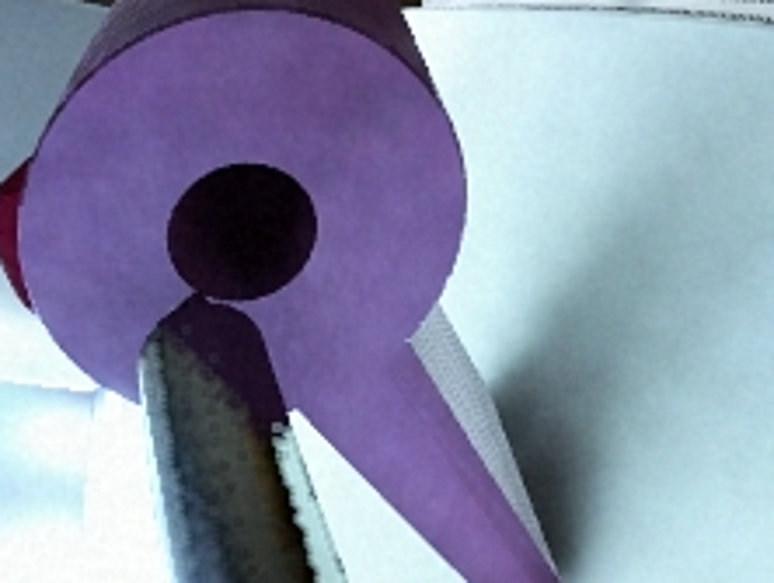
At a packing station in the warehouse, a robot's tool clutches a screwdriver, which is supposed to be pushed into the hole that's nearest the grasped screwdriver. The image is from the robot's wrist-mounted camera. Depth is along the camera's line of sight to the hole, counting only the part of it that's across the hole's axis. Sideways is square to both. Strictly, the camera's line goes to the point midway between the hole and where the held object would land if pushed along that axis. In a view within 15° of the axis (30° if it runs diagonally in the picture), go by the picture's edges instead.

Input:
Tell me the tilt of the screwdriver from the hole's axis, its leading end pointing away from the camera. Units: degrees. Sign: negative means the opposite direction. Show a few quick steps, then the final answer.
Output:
If it were straight, the screwdriver would be seen about 29° from end-on
It's seen about 23° from end-on
Its rear end leans 29 - 23 = 6° toward the camera, so its leading end points away from the camera
So: 6
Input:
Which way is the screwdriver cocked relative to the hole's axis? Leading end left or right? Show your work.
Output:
Leading end at (190, 300)
30 mm back along its center line: (235, 511)
If it were straight, that would be at (184, 562)
The difference has a component of 53.1 px right
At about 17.0 px/mm, that's 53.1 / 17.0 = 3.1 mm
Its rear end leans asin(3.1 / 30) = 6° that way, so its leading end points left
So: left
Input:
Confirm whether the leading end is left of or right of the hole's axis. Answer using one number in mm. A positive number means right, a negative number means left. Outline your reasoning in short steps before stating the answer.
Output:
Leading end at (190, 300), hole at (242, 234)
Gap along the axis ≈ 9.6 mm
Pushed straight in, it lands at (195, 246)
Its miss has a component of 46.3 px left
Scale that way ≈ 11.16 px/mm
Offset = 46.3 / 11.16 = 4.1 mm
So: -4.1
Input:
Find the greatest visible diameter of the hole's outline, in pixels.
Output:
153 px
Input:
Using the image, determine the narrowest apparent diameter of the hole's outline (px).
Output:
136 px
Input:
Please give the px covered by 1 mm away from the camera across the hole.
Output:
10.4
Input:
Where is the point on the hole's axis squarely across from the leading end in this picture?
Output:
(241, 287)
